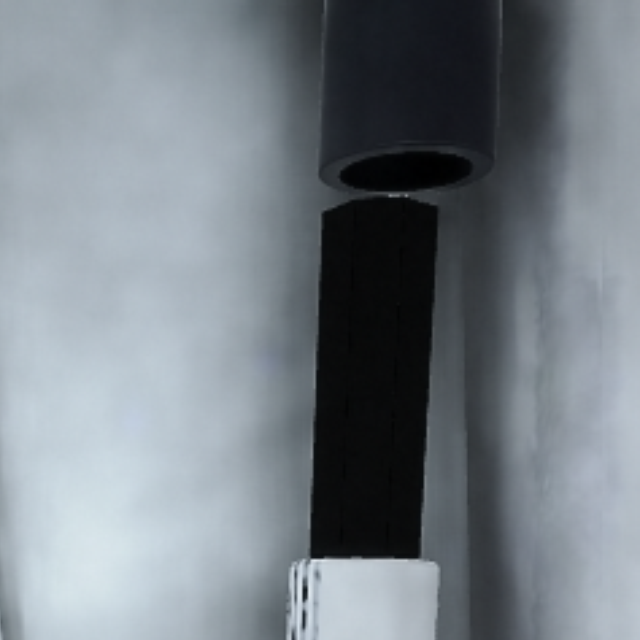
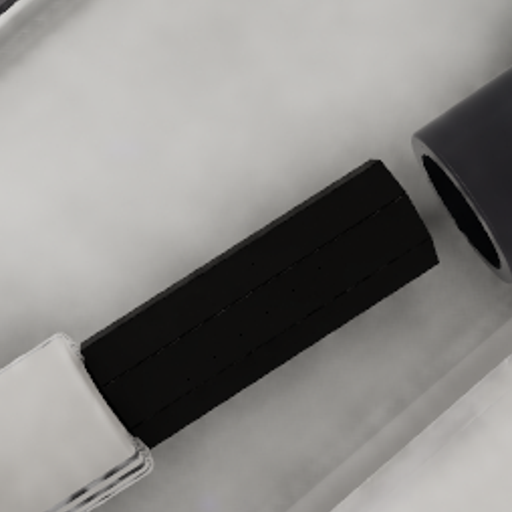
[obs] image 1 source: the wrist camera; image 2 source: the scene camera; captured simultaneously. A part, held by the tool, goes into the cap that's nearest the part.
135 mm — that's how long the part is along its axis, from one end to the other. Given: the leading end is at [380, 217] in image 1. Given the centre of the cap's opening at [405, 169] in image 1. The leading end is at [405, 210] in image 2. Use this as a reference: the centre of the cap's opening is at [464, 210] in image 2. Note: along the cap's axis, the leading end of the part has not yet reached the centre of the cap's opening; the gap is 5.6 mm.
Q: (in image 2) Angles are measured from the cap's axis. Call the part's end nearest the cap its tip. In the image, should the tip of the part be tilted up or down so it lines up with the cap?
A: up
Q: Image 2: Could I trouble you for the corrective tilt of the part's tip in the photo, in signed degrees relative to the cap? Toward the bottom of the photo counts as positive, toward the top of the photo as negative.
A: -3°
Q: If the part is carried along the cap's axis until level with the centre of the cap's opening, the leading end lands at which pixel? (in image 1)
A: [382, 163]
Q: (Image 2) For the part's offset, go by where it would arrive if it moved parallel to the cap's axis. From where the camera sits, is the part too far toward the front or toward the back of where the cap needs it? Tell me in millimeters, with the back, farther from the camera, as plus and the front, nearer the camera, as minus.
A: -0.8 mm
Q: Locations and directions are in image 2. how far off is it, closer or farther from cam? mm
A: closer, 0.8 mm
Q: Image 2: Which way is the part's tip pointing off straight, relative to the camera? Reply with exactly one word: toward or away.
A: away
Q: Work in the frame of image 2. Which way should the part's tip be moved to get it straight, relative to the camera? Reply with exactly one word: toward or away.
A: toward
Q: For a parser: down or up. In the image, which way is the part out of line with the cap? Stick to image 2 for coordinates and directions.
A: up
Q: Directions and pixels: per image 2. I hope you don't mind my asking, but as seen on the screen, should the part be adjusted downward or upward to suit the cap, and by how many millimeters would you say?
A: Downward, 3.7 mm
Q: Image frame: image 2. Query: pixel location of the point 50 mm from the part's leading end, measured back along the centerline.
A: [18, 458]
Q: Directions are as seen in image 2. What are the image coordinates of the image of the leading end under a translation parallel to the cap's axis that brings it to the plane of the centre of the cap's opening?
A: [445, 181]
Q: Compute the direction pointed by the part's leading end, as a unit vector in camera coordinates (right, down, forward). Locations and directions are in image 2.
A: [0.83, -0.55, 0.07]
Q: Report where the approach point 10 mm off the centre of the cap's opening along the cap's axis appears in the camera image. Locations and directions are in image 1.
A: [402, 264]
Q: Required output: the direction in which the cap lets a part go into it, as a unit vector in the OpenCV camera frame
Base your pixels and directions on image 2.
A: [0.81, -0.58, 0.00]
